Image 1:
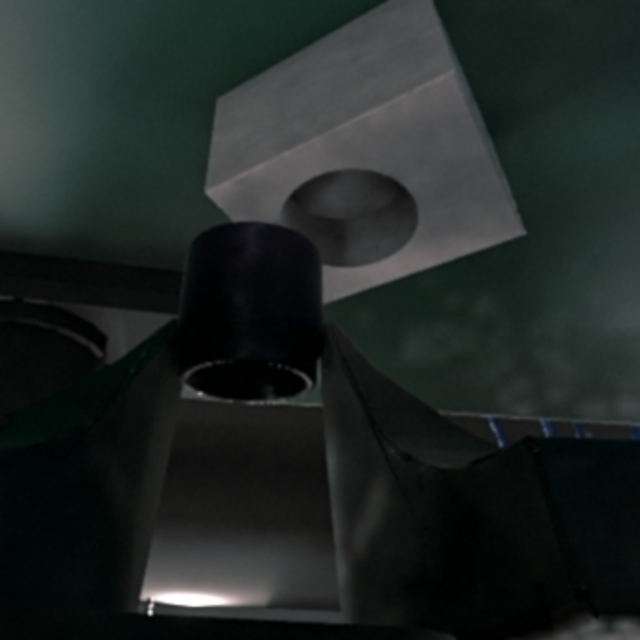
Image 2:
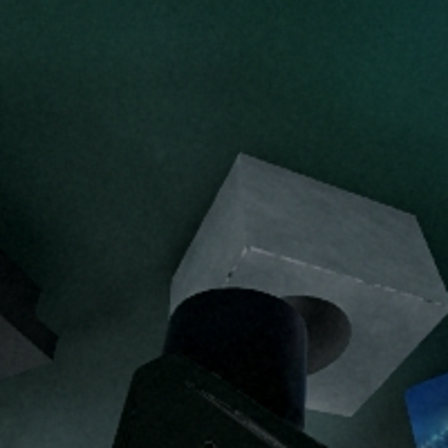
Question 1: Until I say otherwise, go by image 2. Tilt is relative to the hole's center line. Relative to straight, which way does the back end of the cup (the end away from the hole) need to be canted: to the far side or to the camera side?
Camera side
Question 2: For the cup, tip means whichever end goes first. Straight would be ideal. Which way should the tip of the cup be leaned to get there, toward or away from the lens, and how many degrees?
Away from the lens, 4°
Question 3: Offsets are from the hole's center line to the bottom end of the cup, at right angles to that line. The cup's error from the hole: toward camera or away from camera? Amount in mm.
Toward camera, 23 mm.
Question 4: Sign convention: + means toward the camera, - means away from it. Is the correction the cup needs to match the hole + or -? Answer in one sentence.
The correction is -.
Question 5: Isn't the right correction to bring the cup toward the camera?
No
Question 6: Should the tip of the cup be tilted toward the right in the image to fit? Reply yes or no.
no
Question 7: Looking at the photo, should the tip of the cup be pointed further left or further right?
It should be pointed further left.
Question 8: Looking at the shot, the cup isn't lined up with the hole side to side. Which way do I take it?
Right
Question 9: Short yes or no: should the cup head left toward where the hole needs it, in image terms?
No
